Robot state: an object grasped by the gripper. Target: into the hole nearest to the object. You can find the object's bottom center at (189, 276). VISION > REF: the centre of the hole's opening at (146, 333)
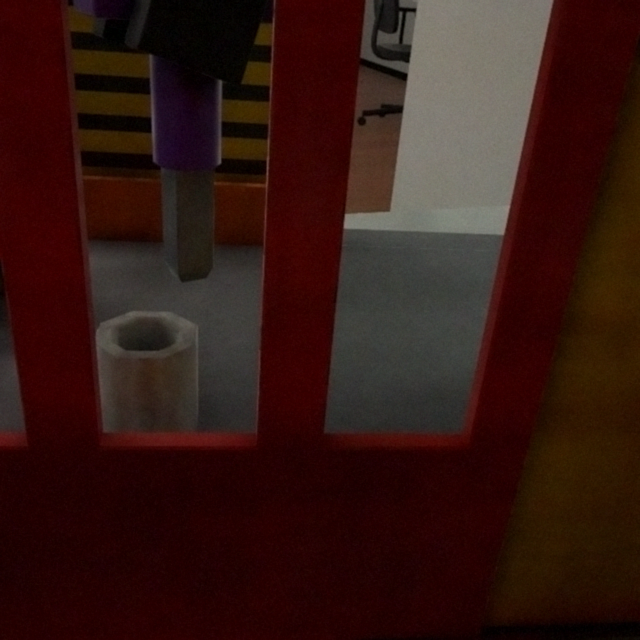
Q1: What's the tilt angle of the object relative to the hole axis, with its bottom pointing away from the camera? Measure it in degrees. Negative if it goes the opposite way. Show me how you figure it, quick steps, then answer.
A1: If it were straight, the object would be seen about 66° from end-on
It's seen about 66° from end-on
Its upper end leans 66 - 66 = 0°
So: 0
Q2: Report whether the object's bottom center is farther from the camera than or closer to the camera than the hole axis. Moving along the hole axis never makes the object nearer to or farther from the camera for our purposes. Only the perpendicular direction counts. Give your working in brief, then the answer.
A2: Bottom at (189, 276), hole at (146, 333)
Gap along the axis ≈ 15.5 mm
Pushed straight in, it lands at (189, 340)
Its miss has a component of 8.9 px closer to the camera
Scale that way ≈ 2.17 px/mm
Offset = 8.9 / 2.17 = 4.1 mm
So: closer
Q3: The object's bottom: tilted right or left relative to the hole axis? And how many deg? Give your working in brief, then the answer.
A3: Bottom at (189, 276)
30 mm back along its center line: (187, 132)
If it were straight, that would be at (187, 132)
The difference has a component of 0.3 px left
At about 5.32 px/mm, that's 0.3 / 5.32 = 0.1 mm
Its upper end leans asin(0.1 / 30) = 0° that way
So: 0°
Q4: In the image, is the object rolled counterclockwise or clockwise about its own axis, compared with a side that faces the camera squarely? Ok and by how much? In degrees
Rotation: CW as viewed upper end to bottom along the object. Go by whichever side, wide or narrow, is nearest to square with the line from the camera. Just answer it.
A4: 23° counterclockwise
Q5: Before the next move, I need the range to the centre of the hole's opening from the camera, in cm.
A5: 15.9 cm
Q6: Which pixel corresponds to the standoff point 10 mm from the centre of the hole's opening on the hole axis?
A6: (144, 292)
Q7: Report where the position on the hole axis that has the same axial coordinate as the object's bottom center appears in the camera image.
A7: (143, 269)
